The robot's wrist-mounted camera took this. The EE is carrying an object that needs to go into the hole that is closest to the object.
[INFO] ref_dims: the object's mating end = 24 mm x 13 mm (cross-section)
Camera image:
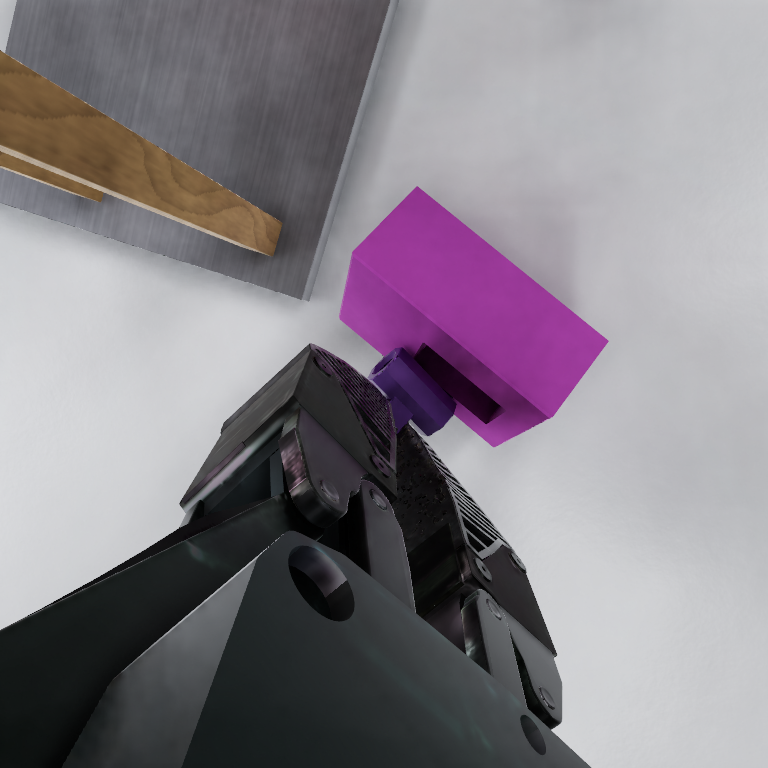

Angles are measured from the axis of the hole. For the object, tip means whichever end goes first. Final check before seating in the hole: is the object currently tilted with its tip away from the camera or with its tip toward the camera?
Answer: It is tilted with its tip 5° toward the camera.

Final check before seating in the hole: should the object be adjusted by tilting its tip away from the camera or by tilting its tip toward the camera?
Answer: It should be adjusted by tilting its tip 5° away from the camera.

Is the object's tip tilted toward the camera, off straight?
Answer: Yes.

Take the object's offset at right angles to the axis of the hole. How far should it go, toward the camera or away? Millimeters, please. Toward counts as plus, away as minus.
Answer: +7.3 mm

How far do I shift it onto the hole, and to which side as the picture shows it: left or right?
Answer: 8.1 mm to the right

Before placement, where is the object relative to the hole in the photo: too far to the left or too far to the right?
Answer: It's too far to the left.

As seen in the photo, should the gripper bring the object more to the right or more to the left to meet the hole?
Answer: It should bring it more to the right.

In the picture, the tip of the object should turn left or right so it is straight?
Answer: left

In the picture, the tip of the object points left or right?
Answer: right

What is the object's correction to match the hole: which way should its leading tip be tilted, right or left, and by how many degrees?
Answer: Left, 2 degrees
